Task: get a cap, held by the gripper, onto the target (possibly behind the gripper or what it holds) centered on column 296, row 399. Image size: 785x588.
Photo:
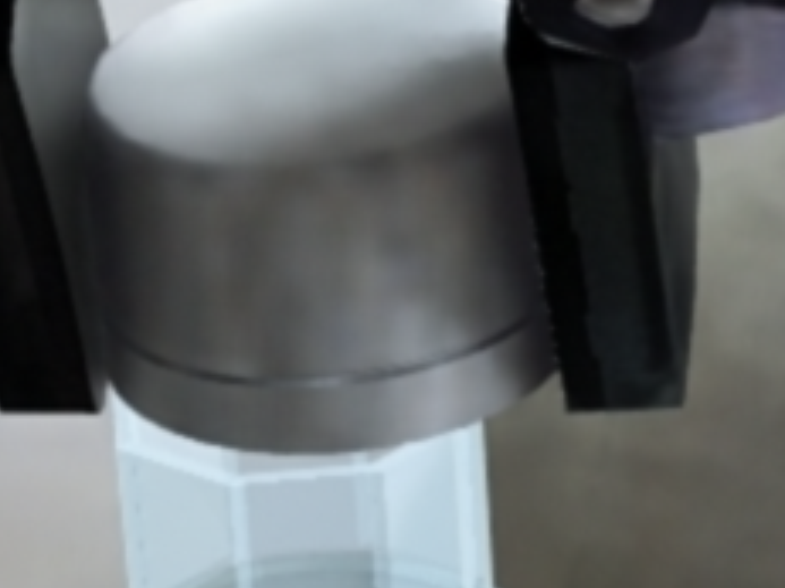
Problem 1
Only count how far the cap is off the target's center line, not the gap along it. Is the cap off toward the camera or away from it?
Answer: toward

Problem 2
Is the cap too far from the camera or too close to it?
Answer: Too close to the camera, by 3.8 mm.

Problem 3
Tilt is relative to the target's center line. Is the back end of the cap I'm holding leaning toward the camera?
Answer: Yes.

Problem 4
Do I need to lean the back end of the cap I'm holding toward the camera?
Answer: No.

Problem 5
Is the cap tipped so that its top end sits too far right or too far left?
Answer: left

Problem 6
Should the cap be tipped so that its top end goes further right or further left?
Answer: right

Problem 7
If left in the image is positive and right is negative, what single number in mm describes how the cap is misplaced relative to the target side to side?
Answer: -3.3 mm

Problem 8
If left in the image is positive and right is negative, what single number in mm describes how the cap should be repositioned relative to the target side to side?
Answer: +3.3 mm
